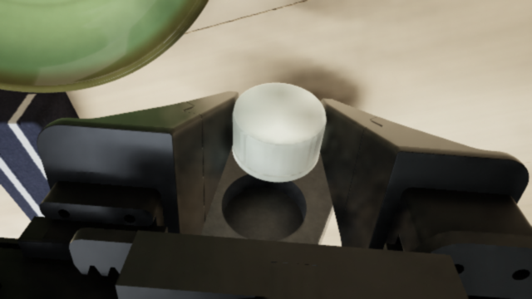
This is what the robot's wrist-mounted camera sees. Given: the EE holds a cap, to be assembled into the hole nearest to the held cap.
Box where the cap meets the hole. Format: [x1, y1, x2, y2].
[100, 10, 340, 250]
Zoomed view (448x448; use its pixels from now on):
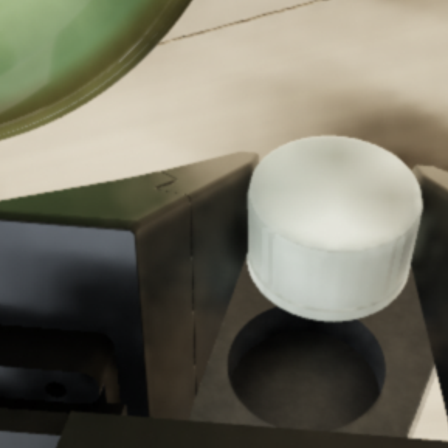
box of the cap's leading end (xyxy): [247, 203, 408, 322]
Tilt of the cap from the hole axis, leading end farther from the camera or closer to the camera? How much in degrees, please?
farther, 1 degree
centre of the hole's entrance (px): x=306, y=363
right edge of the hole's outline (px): x=385, y=370
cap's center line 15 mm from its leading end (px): x=334, y=204
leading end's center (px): x=328, y=259
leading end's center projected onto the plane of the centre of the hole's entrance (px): x=318, y=357
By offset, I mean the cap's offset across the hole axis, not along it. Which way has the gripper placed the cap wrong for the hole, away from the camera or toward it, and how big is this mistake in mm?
Away from the camera, 1.9 mm.
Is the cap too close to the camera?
No.
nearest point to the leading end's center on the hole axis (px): x=315, y=264
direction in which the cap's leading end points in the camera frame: [-0.06, 0.68, 0.74]
